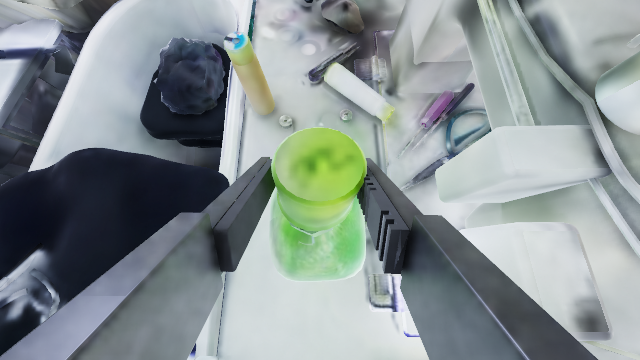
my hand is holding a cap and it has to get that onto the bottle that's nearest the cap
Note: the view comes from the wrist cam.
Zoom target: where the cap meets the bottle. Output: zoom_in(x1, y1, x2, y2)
zoom_in(260, 120, 390, 250)
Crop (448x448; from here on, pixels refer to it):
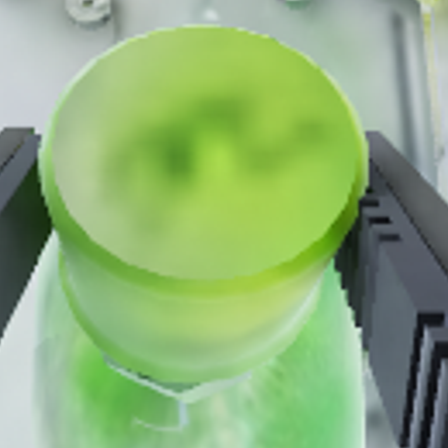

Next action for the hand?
Swing the cap's top 10 degrees toward the bottom of the picture, pivoting on its lower end. Move the cap 2.1 mm left and 3.0 mm toward the bottom of the picture. Then slide it straight on.
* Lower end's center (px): [192, 255]
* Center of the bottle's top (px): [180, 287]
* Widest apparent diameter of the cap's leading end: 262 px
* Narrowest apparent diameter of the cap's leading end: 240 px
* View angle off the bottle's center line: 11 degrees
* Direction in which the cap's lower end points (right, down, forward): [-0.01, 0.46, 0.89]
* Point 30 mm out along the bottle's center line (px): [164, 236]
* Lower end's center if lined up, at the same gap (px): [176, 276]
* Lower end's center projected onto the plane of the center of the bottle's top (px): [194, 267]
